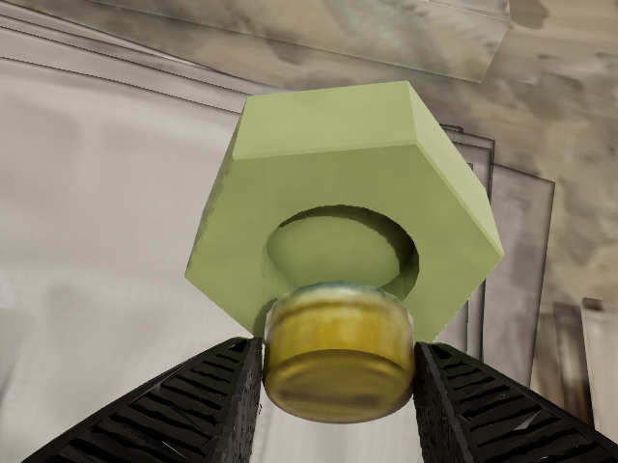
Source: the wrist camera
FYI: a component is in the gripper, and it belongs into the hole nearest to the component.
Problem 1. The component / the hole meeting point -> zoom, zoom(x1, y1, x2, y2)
zoom(200, 190, 470, 460)
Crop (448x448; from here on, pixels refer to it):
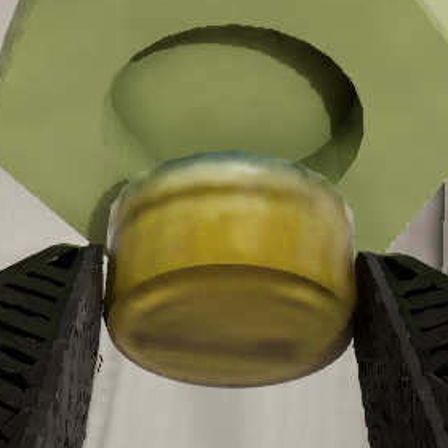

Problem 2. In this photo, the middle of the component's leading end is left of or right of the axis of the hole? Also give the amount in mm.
0.1 mm right
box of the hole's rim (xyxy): [99, 24, 363, 220]

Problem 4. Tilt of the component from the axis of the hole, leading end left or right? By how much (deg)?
0.5 degrees left
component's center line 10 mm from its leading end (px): (230, 302)
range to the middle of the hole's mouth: 12.9 cm
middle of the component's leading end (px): (230, 227)

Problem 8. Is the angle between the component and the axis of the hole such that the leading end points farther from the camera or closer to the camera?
closer

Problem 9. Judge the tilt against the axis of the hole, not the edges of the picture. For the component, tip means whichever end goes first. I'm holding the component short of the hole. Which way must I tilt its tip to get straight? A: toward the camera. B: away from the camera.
B
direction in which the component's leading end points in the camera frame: [0.03, -0.73, 0.69]
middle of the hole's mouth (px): (231, 130)

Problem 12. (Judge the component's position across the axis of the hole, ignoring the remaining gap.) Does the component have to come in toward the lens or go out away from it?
in

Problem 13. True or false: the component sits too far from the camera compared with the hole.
True
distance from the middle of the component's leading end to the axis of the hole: 4.6 mm
